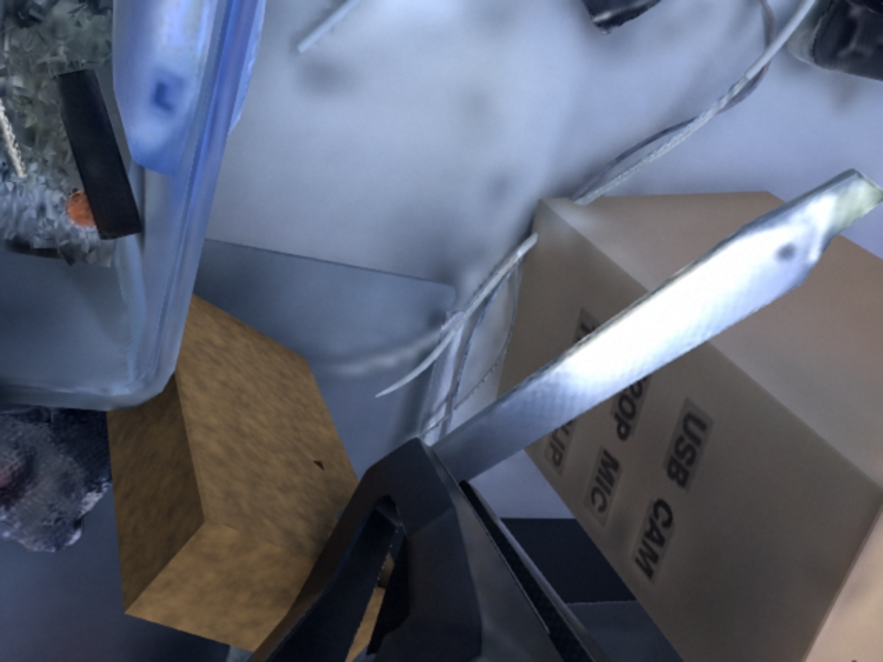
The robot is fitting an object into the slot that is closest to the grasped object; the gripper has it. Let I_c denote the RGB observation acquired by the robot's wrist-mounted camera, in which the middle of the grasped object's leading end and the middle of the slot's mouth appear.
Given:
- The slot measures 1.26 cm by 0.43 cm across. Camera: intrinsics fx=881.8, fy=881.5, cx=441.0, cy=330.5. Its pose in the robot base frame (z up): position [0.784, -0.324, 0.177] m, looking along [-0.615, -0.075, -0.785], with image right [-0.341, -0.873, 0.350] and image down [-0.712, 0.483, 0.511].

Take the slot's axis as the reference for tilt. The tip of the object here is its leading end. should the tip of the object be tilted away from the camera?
no

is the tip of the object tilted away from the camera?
yes

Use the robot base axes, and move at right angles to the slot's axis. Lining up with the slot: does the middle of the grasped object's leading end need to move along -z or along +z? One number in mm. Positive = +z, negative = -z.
2.8

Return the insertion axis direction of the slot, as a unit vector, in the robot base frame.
[-0.41, 0.91, 0.00]

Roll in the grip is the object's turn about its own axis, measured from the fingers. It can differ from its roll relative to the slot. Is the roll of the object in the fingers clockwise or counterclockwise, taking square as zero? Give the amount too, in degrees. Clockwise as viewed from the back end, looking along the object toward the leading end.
0°

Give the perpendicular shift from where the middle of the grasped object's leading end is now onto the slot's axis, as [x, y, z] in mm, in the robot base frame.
[0.5, 0.2, 2.8]

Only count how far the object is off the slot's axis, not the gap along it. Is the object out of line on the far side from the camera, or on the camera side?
On the far side from the camera, 2.4 mm.

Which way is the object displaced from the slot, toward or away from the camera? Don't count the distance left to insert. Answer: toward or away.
away

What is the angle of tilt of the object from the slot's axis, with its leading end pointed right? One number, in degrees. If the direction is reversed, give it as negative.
-13

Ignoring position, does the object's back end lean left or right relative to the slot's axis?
right

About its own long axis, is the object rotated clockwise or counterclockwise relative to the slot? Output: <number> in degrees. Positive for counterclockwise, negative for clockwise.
-13

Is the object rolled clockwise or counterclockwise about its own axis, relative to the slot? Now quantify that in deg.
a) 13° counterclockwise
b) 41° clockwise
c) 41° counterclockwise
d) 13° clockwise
d

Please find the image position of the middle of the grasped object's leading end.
(350,527)

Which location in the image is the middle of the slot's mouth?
(348,540)

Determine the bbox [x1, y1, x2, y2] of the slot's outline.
[323, 522, 373, 557]

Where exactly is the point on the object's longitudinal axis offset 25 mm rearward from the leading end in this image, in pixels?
(444,467)

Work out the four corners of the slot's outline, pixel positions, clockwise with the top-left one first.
(323,522), (367,542), (373,557), (328,537)

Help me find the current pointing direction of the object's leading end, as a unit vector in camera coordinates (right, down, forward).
[-0.78, 0.54, 0.32]

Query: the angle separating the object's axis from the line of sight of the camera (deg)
60

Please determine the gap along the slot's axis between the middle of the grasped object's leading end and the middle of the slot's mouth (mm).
1.1

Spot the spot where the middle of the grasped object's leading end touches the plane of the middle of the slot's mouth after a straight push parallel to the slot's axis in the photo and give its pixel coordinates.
(346,531)
